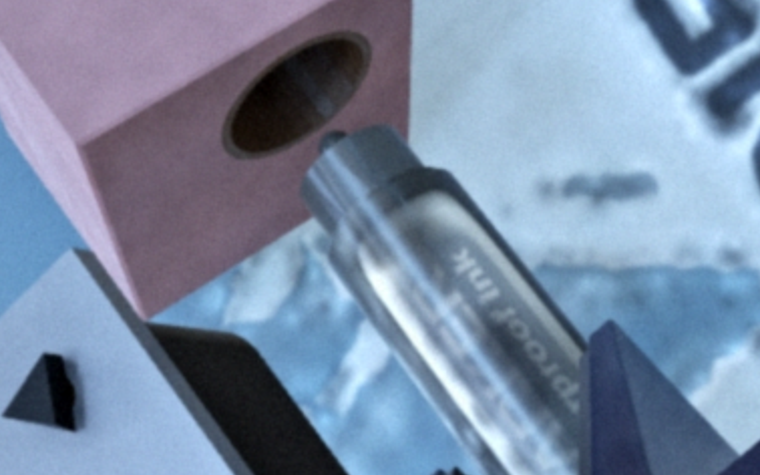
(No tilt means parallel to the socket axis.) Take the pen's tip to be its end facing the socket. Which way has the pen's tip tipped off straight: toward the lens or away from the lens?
Away from the lens, by 3°.
